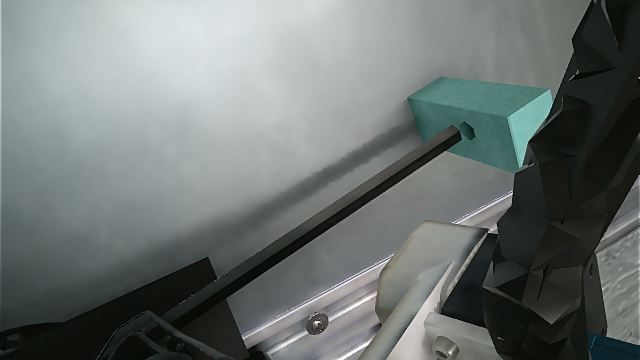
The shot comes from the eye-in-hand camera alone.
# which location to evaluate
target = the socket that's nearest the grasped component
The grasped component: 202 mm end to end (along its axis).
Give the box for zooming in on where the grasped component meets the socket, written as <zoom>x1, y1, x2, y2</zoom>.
<zoom>380, 100, 500, 220</zoom>
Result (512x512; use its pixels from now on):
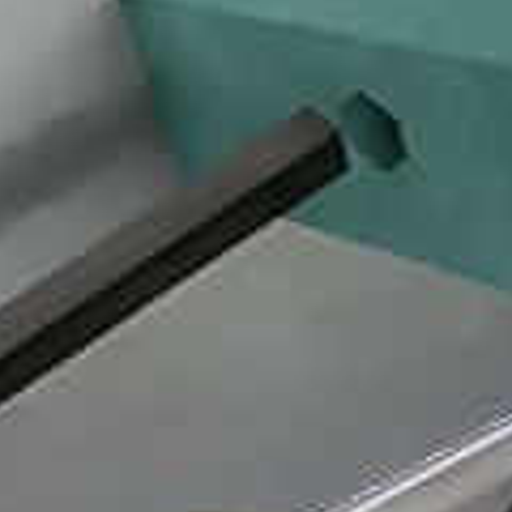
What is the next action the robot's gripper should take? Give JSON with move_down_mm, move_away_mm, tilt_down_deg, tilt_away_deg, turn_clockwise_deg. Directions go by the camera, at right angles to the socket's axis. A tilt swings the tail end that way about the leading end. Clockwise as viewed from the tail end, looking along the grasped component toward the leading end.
{"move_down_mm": 2.2, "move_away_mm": -1.6, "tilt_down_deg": 0, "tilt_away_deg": 0, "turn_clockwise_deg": 0}
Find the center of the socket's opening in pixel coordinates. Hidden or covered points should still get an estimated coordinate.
(373, 132)
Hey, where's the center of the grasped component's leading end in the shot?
(319, 142)
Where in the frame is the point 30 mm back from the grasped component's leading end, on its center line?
(95, 292)
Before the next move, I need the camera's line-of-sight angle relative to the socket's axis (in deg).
58°
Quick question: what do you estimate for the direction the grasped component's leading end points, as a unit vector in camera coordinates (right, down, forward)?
[0.82, -0.52, 0.25]
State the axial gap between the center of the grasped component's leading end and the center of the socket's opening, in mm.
4.8 mm
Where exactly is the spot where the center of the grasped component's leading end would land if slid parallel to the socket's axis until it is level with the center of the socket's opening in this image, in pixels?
(354, 119)
